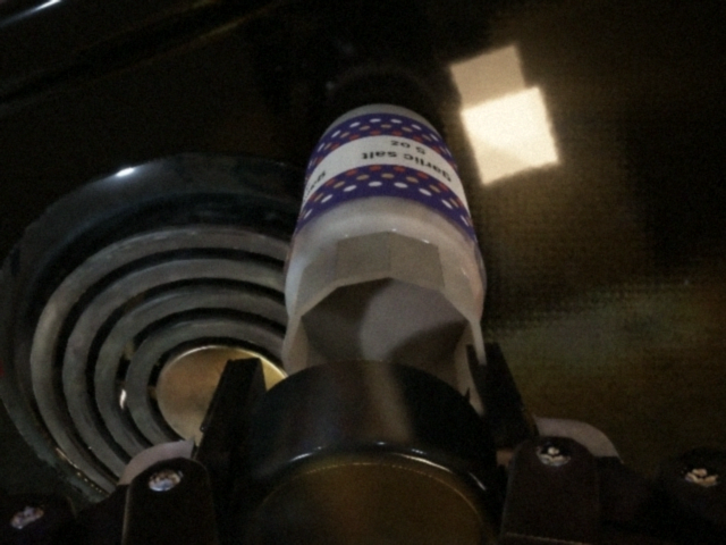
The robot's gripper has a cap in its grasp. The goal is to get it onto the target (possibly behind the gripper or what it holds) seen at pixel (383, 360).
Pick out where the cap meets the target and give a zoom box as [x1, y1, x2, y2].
[140, 95, 590, 545]
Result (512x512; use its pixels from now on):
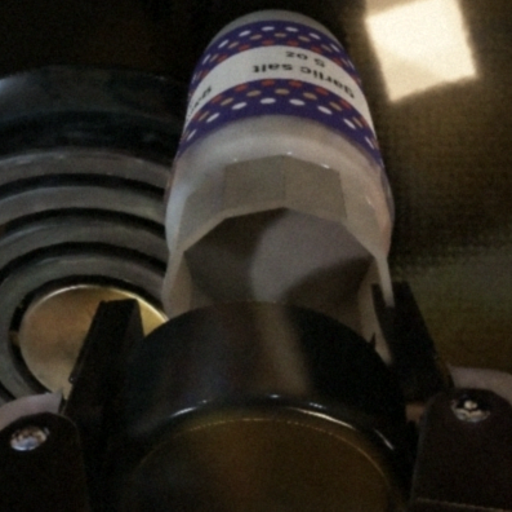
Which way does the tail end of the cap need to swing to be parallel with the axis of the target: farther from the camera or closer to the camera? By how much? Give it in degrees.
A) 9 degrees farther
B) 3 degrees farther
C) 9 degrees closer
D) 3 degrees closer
D
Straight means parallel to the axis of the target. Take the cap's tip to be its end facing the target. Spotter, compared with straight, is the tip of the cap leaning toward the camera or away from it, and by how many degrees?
Toward the camera, 3°
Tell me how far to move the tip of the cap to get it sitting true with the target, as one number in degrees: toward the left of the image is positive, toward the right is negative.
-2°
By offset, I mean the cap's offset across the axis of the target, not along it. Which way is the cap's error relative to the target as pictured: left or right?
Left
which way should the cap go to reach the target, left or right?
right
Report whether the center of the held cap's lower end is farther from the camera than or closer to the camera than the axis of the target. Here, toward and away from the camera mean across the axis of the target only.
farther
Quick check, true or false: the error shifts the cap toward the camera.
False
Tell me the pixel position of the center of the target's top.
(277, 302)
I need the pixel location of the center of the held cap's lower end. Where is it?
(254, 402)
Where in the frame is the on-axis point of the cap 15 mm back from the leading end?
(256, 478)
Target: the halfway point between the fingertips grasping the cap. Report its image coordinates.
(257, 332)
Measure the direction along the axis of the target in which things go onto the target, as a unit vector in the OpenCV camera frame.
[0.02, -0.47, 0.88]
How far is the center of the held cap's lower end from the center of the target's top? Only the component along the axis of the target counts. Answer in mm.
10.9 mm
